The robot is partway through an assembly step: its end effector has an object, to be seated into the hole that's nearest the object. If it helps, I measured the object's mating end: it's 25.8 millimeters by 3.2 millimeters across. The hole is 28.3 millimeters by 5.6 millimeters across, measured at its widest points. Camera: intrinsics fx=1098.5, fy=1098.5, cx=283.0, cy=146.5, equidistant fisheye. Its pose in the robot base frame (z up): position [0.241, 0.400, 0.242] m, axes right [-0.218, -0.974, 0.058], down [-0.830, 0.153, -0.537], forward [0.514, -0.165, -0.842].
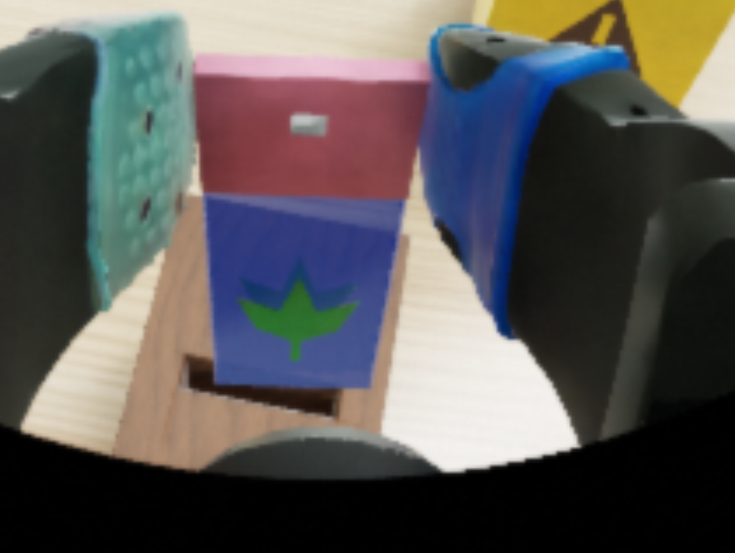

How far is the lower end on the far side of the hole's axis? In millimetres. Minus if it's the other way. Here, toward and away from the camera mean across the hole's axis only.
-3
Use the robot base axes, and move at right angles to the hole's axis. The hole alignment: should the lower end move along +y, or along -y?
+y
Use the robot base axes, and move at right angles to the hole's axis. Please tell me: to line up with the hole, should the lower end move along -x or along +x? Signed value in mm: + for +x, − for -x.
+5
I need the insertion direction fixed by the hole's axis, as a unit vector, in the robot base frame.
[0.00, 0.00, -1.00]
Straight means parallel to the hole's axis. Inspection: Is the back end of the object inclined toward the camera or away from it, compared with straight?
The back end is inclined 6° away from the camera.
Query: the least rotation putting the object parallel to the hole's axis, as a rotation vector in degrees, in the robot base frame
[1, -6, 0]
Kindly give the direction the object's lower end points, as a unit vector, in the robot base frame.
[-0.11, -0.01, -0.99]
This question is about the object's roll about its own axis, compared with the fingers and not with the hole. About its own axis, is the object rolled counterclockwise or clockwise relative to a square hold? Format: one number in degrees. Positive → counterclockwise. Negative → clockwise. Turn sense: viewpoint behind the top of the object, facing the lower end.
0
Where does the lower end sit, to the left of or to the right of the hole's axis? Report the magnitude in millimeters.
6 mm right
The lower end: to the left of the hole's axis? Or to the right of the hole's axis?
Right
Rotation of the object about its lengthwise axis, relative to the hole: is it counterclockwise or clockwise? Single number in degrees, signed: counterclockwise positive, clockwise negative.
+9
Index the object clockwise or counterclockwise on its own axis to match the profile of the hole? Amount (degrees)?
9° clockwise
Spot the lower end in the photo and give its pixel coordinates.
(293, 379)
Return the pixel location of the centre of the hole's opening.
(259, 387)
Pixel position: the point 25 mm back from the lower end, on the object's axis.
(298, 303)
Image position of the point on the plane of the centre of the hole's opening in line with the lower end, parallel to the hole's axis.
(287, 409)
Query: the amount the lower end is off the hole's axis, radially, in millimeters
7
